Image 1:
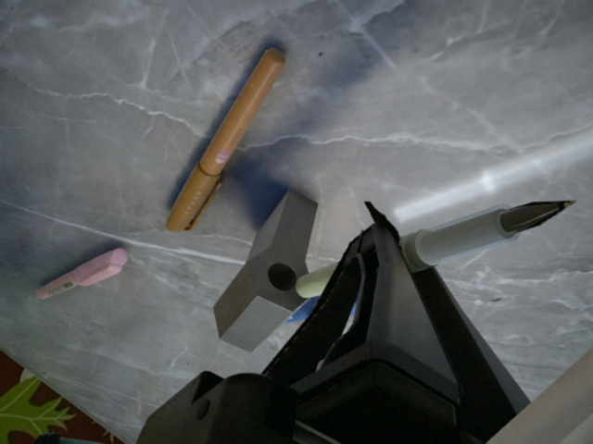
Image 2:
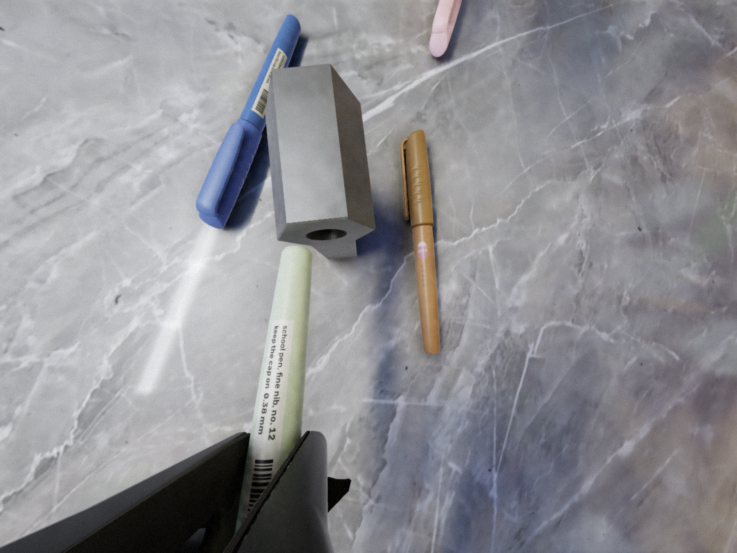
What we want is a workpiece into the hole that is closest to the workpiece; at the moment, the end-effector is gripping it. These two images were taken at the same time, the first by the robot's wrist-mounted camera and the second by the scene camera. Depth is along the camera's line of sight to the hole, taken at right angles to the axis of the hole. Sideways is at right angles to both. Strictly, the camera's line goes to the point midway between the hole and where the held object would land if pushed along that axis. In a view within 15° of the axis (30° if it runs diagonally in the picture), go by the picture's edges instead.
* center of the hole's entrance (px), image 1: [282, 276]
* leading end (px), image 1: [303, 287]
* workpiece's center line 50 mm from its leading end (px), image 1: [368, 266]
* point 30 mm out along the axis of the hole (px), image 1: [313, 241]
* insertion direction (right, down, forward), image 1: [-0.45, 0.56, 0.70]
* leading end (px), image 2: [298, 250]
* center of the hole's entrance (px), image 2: [326, 235]
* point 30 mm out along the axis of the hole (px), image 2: [335, 320]
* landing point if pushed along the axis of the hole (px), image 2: [296, 235]
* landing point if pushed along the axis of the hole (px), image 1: [298, 292]
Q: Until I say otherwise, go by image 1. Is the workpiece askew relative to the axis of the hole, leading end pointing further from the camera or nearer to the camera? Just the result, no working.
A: further
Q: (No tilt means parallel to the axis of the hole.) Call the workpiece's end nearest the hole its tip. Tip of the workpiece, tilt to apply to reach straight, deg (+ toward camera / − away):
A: 15°
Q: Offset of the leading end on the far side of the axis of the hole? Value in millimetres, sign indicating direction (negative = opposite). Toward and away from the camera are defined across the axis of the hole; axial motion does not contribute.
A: -0.1
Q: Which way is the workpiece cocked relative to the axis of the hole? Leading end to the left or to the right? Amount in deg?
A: left, 12 degrees
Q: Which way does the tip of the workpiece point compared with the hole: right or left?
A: Left
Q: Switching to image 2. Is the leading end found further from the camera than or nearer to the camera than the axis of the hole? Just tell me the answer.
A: nearer
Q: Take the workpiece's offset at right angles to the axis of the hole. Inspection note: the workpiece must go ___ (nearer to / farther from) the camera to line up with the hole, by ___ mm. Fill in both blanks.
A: Farther from, 2.0 mm
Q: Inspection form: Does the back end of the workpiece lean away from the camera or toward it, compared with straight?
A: The back end leans 17° toward the camera.
